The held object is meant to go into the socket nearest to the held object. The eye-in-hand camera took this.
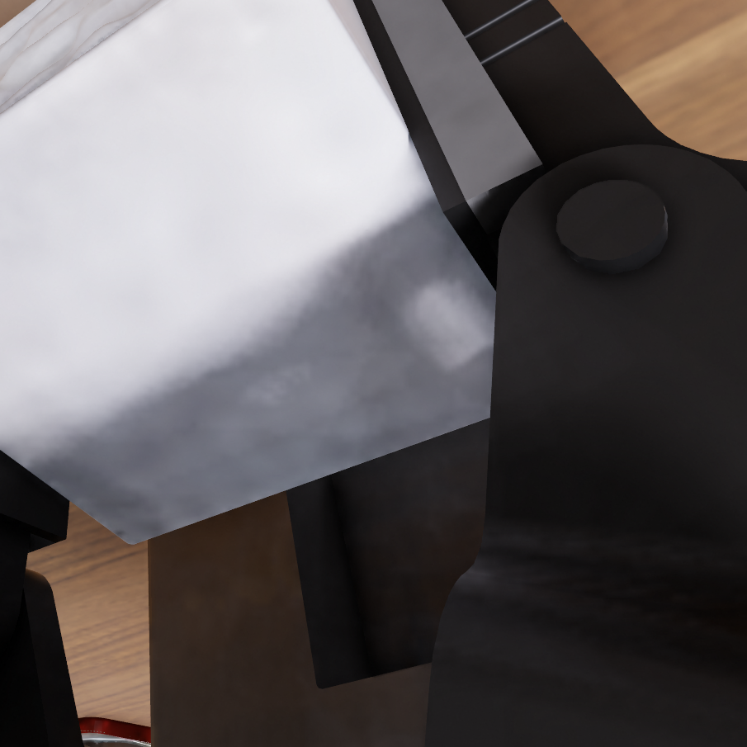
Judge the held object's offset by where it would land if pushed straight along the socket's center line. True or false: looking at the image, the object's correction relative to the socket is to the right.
True

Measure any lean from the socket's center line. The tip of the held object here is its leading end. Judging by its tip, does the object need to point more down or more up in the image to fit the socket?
up

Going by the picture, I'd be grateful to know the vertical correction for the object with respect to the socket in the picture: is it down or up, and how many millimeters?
Down, 10 mm
